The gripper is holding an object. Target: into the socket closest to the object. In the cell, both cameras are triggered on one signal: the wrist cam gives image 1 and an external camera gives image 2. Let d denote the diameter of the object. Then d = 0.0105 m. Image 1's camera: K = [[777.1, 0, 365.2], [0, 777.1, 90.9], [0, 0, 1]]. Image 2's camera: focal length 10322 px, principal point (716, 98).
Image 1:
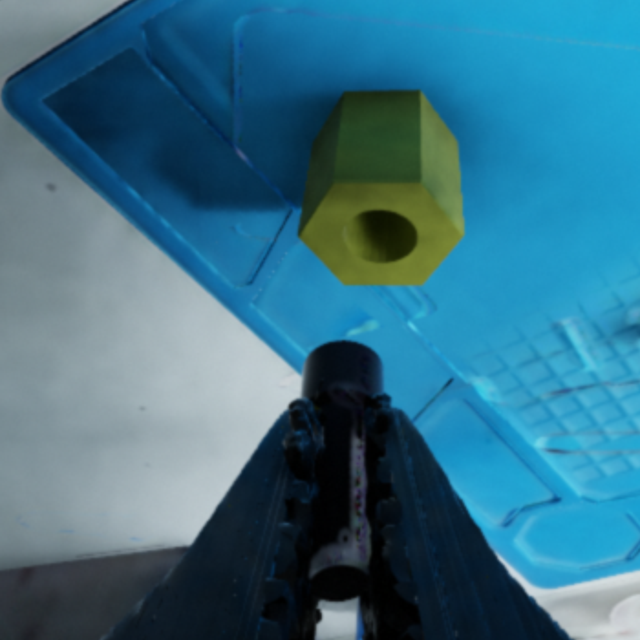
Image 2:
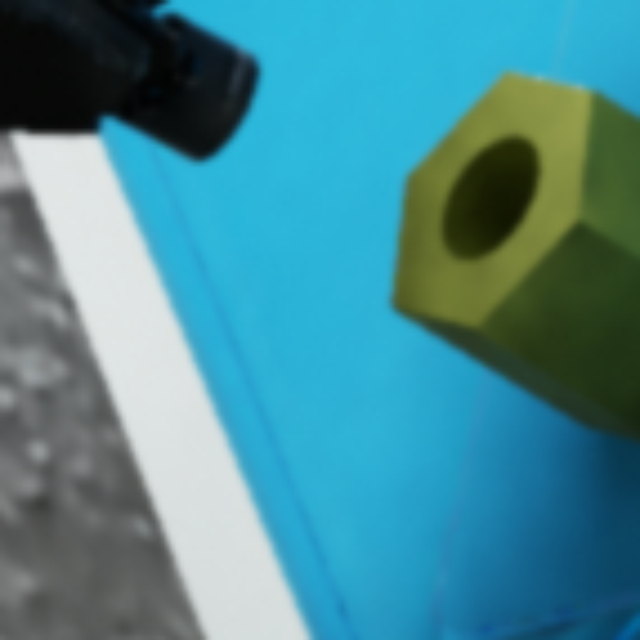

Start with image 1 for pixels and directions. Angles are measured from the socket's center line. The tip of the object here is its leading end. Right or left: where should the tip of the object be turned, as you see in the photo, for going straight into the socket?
right
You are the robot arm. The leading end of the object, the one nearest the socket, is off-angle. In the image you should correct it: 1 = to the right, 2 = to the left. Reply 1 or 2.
1
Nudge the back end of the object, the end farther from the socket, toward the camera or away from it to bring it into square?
Away from it
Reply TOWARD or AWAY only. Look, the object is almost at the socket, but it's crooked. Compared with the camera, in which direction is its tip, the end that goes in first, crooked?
AWAY
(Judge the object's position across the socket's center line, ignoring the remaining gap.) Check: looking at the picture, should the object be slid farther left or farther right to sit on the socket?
Farther right
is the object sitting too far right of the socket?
no
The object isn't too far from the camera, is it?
No, it isn't.
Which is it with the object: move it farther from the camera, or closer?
Move it farther from the camera, 3.7 mm.
